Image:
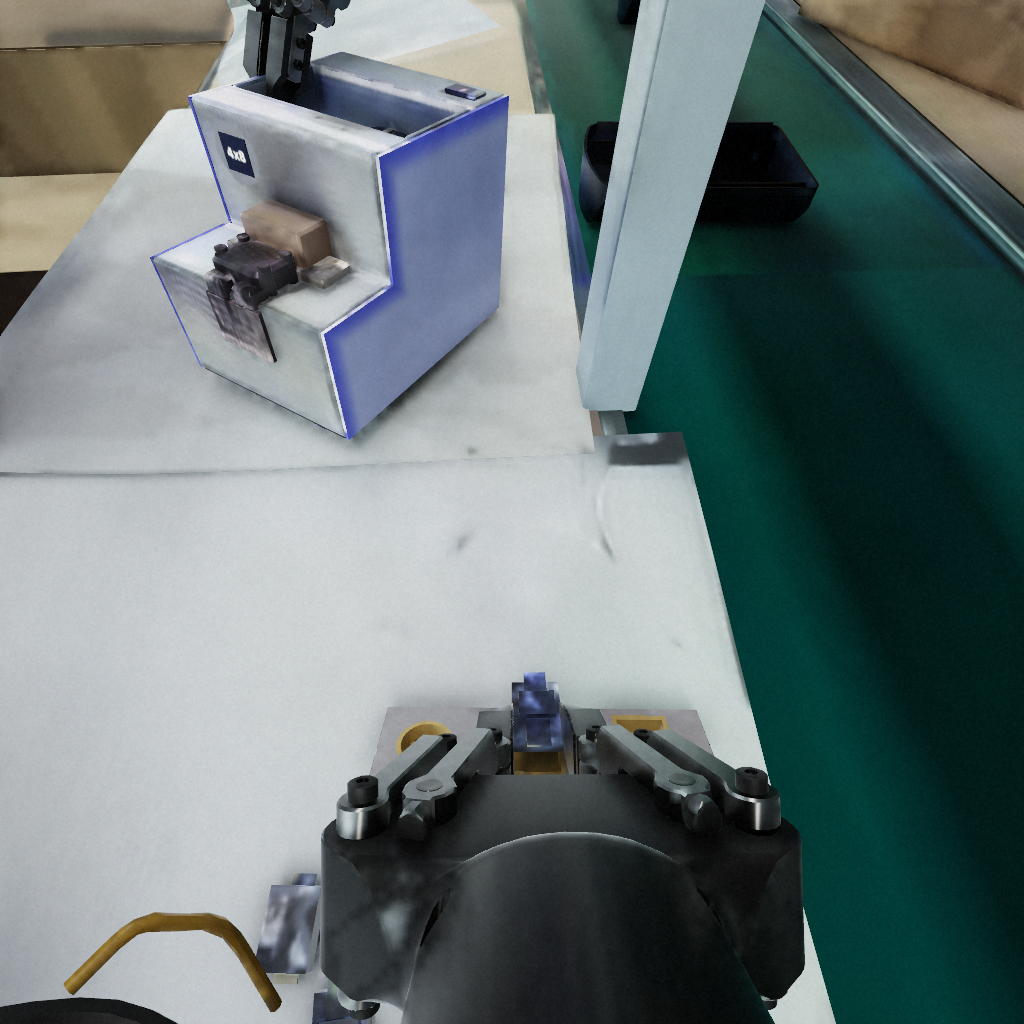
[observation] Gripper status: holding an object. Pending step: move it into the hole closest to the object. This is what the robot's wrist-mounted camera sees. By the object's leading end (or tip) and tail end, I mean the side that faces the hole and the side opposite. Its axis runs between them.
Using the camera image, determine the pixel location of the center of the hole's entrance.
(535, 743)

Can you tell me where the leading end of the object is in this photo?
(535, 722)

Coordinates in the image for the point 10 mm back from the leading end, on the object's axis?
(536, 706)

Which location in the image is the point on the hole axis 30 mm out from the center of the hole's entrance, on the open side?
(536, 689)

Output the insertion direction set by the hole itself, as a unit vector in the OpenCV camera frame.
[-0.01, 0.90, 0.44]

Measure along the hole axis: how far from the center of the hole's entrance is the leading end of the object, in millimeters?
14 mm

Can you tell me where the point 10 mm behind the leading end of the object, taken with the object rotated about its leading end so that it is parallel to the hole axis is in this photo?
(536, 704)

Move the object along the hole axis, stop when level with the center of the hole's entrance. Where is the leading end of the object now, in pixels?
(535, 748)

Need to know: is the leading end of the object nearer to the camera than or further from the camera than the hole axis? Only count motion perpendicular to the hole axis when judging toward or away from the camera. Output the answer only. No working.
Nearer

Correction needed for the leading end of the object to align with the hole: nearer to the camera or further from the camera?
Further

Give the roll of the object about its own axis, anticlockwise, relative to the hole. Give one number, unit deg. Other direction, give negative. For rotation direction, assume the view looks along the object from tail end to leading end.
2

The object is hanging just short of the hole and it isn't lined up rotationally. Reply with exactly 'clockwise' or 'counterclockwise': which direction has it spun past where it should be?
counterclockwise

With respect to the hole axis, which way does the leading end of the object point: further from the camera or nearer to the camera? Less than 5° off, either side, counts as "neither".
Further

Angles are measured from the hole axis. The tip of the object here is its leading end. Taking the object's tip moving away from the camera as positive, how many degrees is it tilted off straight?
6°

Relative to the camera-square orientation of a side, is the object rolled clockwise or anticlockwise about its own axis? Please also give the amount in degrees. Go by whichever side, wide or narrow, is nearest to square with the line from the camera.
6° anticlockwise

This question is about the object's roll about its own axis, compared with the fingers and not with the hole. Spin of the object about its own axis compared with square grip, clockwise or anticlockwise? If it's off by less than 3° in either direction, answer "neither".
neither
